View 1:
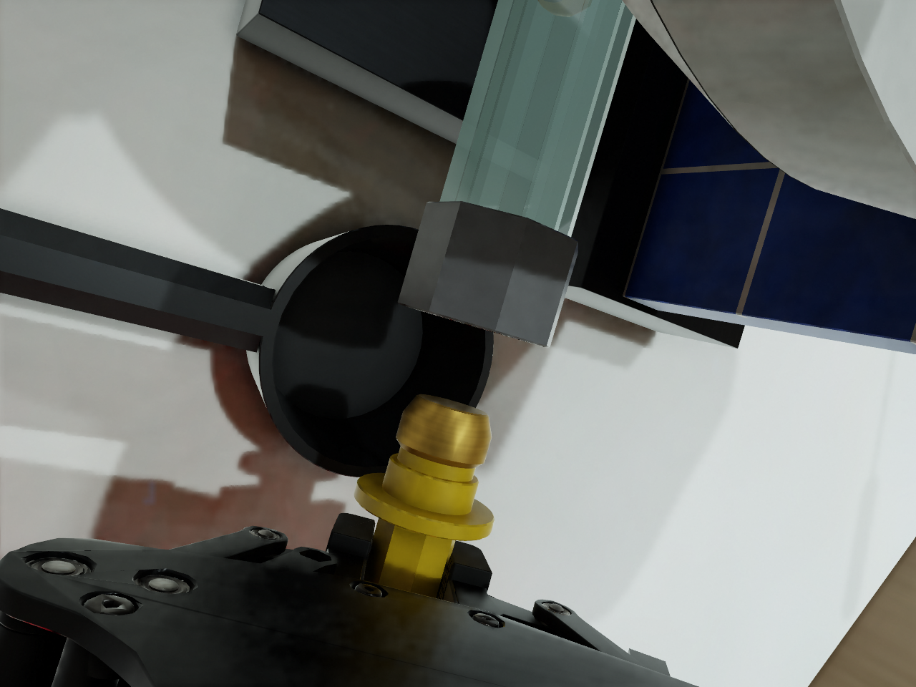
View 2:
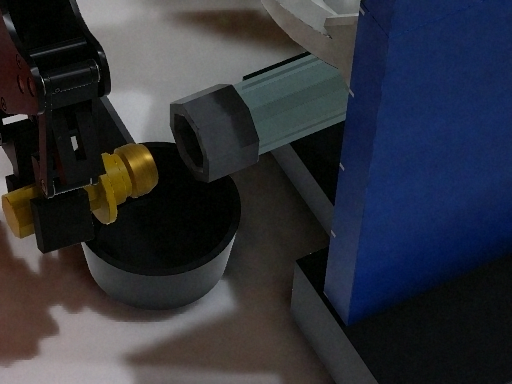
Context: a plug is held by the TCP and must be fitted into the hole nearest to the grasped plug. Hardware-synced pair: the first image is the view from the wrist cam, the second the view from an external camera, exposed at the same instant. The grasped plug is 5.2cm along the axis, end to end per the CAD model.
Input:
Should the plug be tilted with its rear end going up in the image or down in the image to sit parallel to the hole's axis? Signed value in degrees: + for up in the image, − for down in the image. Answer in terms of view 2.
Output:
-1
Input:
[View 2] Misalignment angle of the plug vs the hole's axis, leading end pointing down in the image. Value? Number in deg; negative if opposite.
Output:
1
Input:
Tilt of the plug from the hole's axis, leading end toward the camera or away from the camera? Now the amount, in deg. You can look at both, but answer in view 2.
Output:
1 degree away
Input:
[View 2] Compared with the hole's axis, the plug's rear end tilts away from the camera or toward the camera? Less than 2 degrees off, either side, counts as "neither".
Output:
neither
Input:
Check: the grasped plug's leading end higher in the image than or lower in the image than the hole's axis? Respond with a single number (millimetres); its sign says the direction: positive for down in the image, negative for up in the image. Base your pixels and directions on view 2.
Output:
1.7
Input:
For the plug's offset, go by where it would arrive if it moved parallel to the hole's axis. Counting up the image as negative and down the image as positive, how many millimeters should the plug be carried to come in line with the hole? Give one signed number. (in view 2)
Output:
-1.7 mm
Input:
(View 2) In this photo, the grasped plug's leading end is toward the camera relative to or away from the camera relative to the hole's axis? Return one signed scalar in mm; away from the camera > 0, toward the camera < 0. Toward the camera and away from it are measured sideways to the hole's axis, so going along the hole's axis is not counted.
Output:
0.5
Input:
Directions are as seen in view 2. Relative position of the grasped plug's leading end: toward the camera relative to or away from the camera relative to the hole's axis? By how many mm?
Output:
0.5 mm away
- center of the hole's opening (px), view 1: (475, 326)
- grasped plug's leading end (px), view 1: (452, 404)
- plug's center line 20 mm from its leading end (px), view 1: (425, 501)
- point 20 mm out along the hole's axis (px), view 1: (445, 425)
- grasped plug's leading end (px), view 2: (149, 164)
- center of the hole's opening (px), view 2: (188, 143)
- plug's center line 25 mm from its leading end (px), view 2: (83, 189)
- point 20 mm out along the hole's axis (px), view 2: (136, 163)
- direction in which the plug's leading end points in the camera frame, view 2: [0.87, -0.35, 0.34]
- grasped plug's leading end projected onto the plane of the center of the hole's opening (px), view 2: (190, 147)
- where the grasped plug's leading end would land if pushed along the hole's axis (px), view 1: (475, 326)
